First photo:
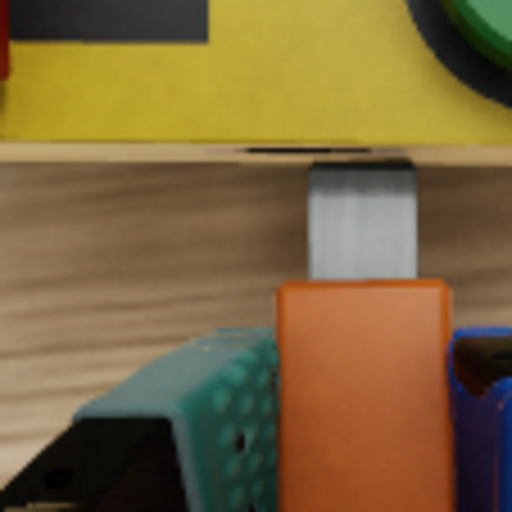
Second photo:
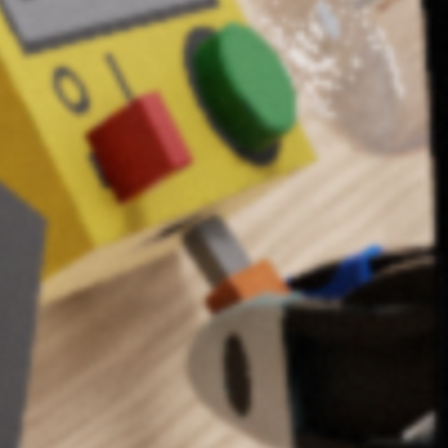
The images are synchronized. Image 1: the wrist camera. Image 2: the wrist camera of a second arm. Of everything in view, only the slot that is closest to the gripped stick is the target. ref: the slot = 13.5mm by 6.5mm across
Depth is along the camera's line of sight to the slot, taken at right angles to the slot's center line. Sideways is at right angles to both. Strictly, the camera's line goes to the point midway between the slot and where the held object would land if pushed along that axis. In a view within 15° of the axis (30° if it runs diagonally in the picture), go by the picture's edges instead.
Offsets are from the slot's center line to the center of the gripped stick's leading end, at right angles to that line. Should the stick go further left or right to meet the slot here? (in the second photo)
left
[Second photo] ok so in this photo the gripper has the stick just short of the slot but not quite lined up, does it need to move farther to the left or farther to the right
farther to the left
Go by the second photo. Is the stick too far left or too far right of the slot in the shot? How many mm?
Right, 5.8 mm
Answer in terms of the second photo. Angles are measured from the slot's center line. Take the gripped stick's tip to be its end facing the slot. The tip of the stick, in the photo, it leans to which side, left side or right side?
left
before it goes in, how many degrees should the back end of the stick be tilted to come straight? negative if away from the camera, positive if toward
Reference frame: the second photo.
-4°
